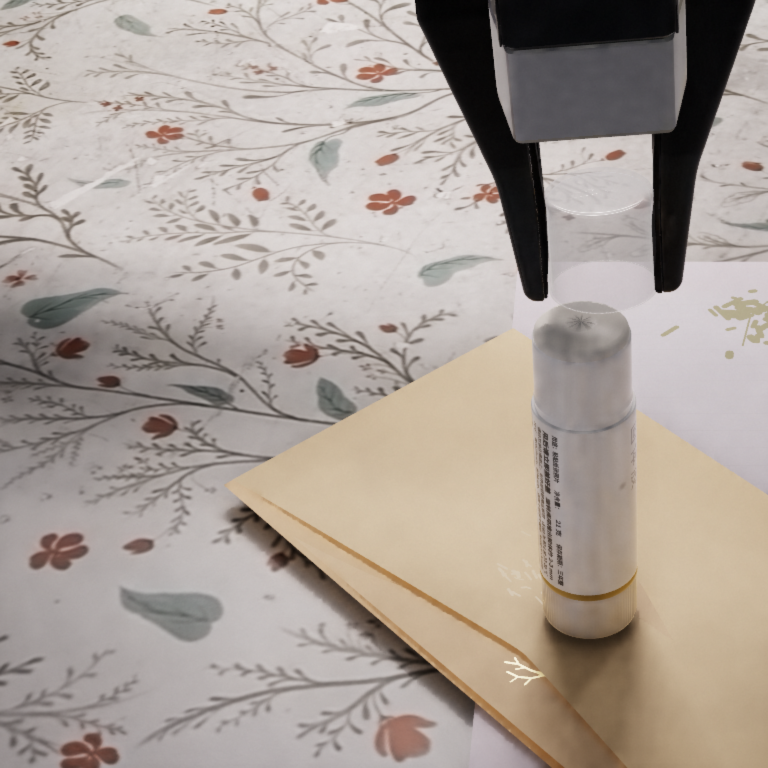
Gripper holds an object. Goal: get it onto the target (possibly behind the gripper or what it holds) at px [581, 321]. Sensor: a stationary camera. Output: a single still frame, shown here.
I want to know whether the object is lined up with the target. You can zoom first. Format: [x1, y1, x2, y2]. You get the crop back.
[440, 150, 700, 410]
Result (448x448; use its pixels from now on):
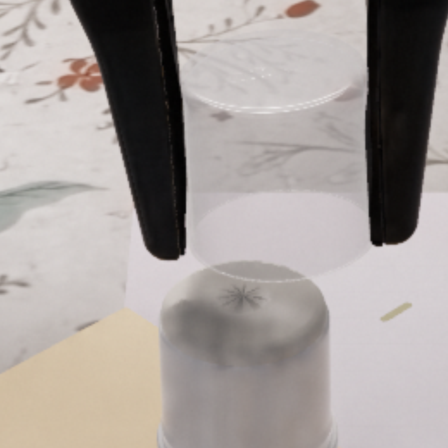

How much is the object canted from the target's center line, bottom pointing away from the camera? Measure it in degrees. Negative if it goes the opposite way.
-5

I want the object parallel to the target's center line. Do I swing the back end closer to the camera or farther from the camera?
Closer

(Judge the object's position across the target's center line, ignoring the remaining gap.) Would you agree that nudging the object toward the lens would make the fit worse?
No

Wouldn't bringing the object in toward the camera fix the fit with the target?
Yes

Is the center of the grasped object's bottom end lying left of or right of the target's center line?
Right

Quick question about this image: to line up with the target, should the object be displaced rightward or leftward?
It should be displaced leftward.

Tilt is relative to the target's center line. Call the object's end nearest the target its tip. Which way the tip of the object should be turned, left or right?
It should be turned to the left.

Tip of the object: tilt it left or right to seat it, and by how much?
Left by 2°

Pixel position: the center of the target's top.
(243, 295)

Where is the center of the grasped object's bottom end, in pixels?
(282, 234)

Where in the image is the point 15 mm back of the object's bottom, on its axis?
(276, 137)

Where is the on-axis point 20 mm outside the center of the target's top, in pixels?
(239, 172)

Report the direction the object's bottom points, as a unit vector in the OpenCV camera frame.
[0.11, 0.84, 0.52]

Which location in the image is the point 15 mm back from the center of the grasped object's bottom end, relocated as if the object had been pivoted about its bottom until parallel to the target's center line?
(280, 142)

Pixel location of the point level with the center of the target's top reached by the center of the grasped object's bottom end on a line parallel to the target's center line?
(283, 264)

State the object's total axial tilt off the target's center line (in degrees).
6
